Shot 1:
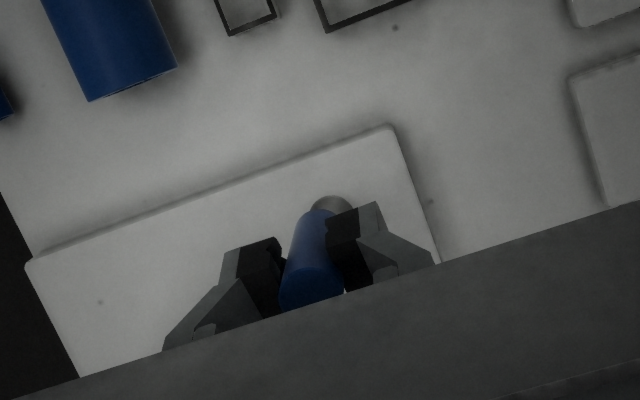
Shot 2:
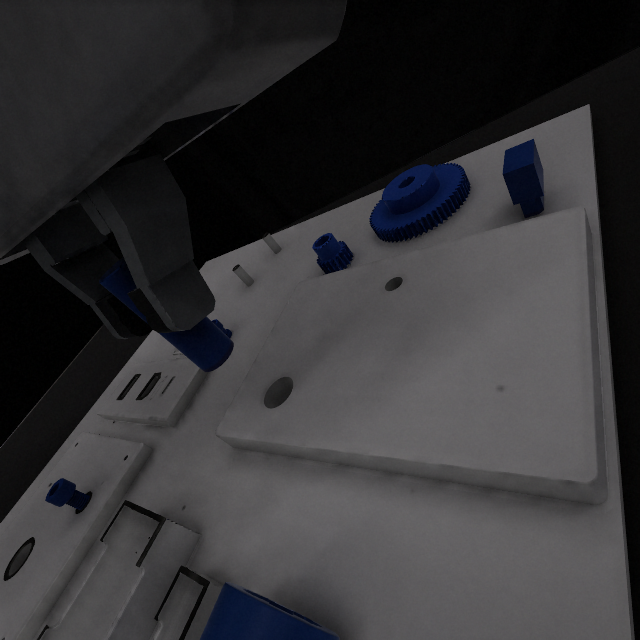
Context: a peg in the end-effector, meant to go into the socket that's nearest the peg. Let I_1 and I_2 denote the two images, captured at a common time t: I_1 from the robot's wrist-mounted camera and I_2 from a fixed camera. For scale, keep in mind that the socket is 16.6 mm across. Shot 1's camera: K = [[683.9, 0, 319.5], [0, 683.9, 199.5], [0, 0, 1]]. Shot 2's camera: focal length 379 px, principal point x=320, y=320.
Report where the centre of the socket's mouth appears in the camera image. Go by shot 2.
x=278, y=392
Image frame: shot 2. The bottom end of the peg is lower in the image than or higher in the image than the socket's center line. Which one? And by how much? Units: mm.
5.2 mm lower
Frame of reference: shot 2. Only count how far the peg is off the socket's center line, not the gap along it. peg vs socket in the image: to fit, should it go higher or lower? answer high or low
high
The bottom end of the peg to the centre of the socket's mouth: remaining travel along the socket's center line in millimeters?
35.0 mm
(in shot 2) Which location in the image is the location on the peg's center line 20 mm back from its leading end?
x=182, y=323
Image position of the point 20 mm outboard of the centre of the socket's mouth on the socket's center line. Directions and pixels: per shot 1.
x=330, y=234
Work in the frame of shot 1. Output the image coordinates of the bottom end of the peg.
x=320, y=232
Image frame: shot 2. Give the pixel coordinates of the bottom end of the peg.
x=218, y=356
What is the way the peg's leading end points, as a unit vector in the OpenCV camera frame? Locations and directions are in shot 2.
[0.54, 0.67, 0.51]
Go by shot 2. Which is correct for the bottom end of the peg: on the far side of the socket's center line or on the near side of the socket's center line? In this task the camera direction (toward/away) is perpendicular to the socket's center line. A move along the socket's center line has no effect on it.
near side
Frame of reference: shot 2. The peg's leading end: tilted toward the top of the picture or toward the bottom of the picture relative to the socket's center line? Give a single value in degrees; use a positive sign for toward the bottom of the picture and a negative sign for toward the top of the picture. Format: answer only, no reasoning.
1
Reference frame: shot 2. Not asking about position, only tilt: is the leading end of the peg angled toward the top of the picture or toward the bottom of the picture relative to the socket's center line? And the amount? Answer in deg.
1 deg down
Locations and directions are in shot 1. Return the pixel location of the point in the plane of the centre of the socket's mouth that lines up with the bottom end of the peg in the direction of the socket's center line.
x=324, y=203
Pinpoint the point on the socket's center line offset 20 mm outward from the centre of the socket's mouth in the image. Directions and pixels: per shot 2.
x=249, y=366
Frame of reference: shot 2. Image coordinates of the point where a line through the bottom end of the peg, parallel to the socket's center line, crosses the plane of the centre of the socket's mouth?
x=273, y=403
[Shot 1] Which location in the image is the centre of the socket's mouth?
x=332, y=217
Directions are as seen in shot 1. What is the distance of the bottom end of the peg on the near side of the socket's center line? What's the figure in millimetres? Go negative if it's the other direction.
5.0
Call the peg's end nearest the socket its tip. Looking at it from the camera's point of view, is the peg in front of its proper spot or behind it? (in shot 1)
front
